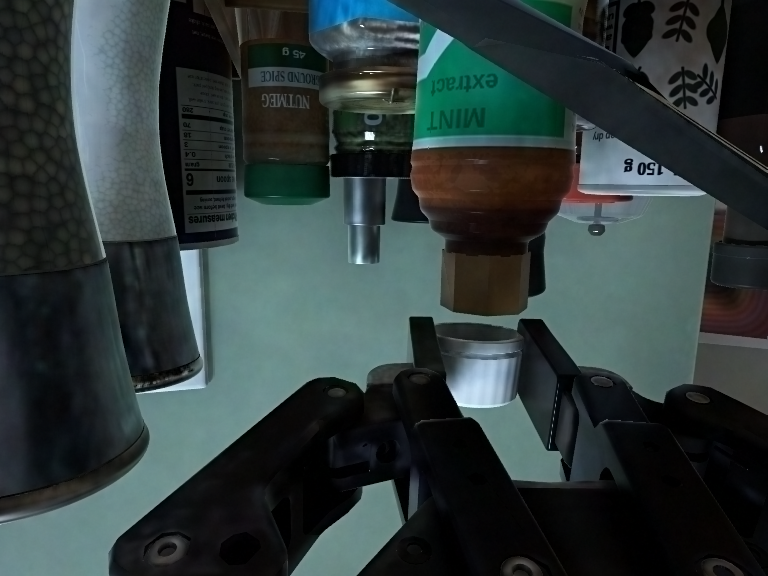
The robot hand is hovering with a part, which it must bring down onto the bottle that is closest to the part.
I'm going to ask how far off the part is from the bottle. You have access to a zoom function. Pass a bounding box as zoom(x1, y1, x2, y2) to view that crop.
zoom(360, 240, 560, 440)
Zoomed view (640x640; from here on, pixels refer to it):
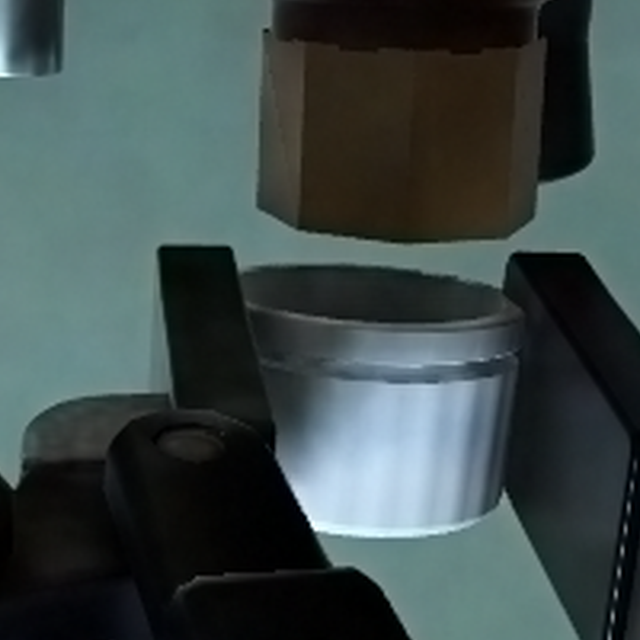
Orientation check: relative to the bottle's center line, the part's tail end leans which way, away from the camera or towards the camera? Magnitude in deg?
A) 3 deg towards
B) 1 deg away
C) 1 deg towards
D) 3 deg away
A
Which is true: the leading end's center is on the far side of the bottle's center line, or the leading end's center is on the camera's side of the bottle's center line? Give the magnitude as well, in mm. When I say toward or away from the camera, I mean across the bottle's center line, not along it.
far side, 4.1 mm
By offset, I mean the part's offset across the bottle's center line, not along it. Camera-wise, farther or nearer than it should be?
Farther
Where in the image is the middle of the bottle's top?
[394, 212]
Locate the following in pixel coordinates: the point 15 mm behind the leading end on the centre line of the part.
[354, 447]
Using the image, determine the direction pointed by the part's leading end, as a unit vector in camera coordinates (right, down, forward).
[0.04, -0.99, -0.13]
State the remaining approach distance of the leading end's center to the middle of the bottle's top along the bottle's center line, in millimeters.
8.7 mm
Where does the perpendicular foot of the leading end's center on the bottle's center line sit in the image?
[390, 305]
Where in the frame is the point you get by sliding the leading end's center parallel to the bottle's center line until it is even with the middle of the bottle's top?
[368, 201]
